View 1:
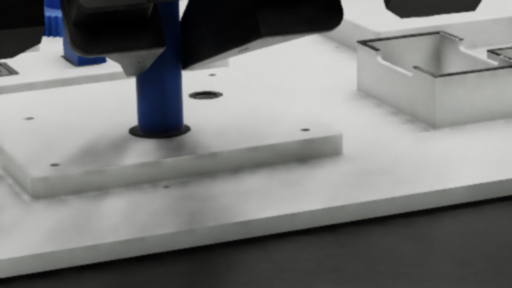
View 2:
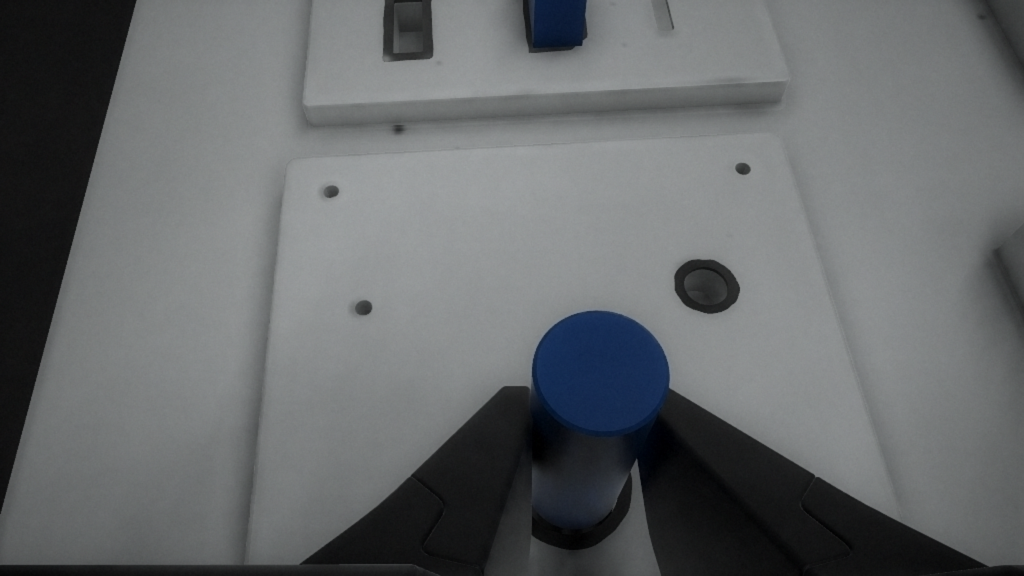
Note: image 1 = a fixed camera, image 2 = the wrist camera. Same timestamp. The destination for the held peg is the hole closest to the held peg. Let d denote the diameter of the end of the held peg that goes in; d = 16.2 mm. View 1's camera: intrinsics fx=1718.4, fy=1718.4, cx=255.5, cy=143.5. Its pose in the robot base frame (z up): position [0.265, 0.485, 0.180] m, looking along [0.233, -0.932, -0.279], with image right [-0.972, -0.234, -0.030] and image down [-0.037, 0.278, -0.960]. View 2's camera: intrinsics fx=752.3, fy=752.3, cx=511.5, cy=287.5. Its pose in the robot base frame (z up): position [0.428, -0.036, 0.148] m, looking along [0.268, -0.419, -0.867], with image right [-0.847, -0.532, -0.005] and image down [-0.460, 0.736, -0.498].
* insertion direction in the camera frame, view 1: [0.03, 0.96, 0.28]
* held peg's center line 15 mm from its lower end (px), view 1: [159, 88]
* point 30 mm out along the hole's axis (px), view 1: [155, 46]
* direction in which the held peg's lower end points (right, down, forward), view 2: [0.00, 0.49, 0.87]

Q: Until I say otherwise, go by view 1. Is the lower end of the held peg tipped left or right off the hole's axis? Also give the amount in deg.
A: 0°

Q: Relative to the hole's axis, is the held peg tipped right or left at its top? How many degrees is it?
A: 0°
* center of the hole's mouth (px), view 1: [159, 130]
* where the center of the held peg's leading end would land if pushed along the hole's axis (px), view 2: [572, 482]
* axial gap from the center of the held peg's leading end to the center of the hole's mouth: 0.2 mm

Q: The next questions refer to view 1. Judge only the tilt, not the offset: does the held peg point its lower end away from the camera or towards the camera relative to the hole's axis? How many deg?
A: 0°
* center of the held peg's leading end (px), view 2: [572, 482]
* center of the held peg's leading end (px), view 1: [160, 129]
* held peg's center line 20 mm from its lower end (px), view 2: [580, 447]
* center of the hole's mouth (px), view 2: [569, 484]
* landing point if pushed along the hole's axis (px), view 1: [160, 129]
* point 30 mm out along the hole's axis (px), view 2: [582, 426]
